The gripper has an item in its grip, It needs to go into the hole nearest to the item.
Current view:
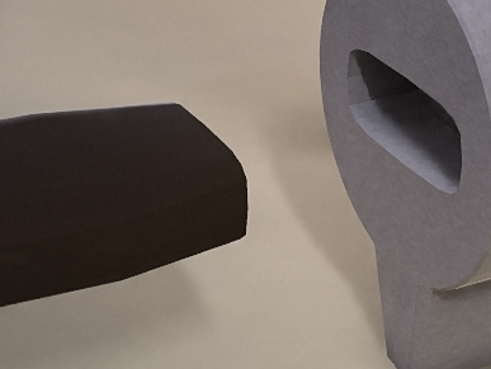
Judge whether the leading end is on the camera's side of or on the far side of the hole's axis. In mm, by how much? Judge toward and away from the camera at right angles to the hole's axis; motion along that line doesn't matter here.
0.1 mm to the far side
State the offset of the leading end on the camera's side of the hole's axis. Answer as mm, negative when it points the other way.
-0.1
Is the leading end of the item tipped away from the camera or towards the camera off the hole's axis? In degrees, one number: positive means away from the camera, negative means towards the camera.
2
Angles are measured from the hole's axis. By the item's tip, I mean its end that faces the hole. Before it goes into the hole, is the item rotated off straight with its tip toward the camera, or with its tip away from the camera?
It's rotated with its tip away from the camera.
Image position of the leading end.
(207, 168)
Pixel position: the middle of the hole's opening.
(402, 119)
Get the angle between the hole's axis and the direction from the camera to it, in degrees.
62
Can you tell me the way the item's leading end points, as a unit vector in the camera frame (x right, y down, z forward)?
[0.84, -0.20, 0.50]
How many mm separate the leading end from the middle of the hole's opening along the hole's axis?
32.9 mm
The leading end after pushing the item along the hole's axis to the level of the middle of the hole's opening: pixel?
(402, 123)
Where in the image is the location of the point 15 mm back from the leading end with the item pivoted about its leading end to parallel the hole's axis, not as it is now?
(112, 190)
